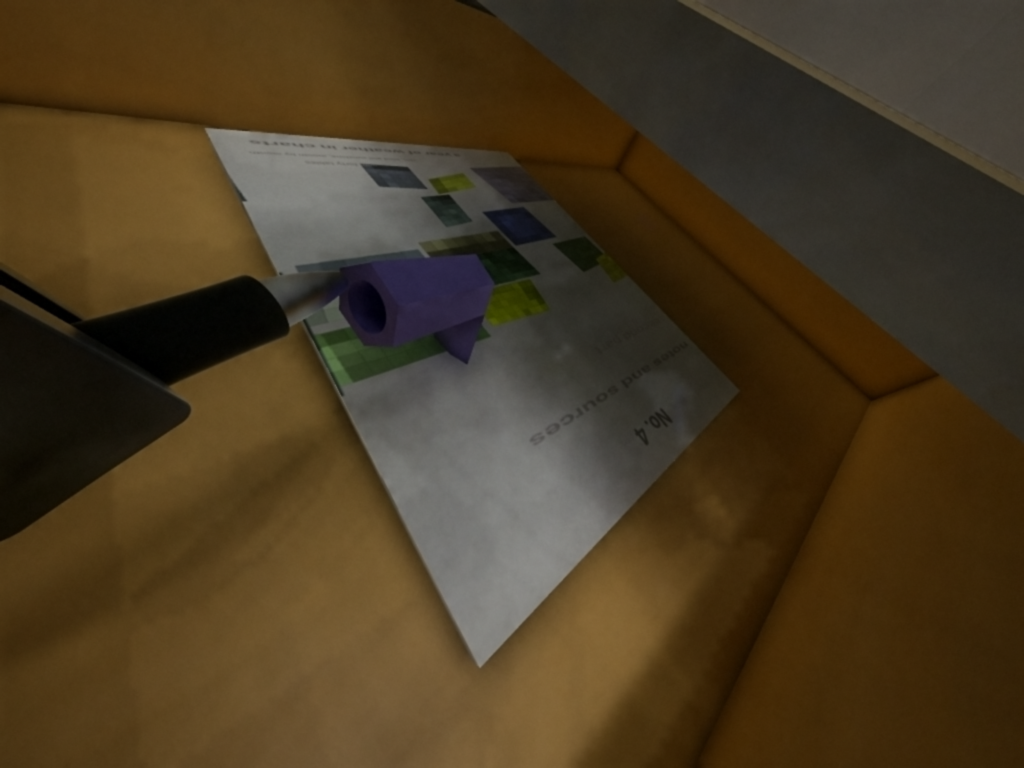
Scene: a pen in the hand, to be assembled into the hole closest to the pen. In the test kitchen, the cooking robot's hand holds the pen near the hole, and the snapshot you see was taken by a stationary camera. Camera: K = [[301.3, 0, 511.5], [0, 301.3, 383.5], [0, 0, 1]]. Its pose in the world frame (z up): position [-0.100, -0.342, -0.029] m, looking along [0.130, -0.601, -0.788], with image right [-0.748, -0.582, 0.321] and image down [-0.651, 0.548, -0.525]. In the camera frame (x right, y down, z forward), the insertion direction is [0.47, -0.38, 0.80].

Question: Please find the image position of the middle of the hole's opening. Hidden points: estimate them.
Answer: (366, 307)

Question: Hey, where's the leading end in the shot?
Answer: (343, 279)

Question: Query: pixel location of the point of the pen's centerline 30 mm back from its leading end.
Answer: (179, 338)

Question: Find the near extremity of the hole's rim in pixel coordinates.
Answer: (384, 305)

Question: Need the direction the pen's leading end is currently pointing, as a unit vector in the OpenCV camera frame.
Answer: [0.46, -0.55, 0.70]

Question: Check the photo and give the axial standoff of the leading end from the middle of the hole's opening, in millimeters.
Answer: 3.3 mm

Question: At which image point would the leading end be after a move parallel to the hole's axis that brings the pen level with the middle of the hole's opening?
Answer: (356, 277)

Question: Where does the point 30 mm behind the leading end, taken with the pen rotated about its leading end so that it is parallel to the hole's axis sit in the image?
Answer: (154, 301)

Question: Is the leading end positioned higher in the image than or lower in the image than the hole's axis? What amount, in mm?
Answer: Higher, 6.9 mm

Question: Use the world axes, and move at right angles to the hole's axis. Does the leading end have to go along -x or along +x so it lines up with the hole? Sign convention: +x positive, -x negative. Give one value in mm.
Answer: -4.8

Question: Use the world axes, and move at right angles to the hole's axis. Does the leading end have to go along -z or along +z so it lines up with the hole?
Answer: -z

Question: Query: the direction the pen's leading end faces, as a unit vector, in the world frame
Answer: [0.11, -0.99, -0.12]

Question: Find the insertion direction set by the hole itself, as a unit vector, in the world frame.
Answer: [0.00, -0.96, -0.28]

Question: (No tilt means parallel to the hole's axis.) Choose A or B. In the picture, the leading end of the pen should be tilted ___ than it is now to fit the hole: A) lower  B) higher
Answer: A

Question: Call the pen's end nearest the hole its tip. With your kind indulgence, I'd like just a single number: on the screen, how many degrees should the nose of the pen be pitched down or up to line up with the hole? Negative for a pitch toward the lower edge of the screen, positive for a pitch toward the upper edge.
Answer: -11°

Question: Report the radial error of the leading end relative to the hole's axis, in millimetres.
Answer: 6.9 mm
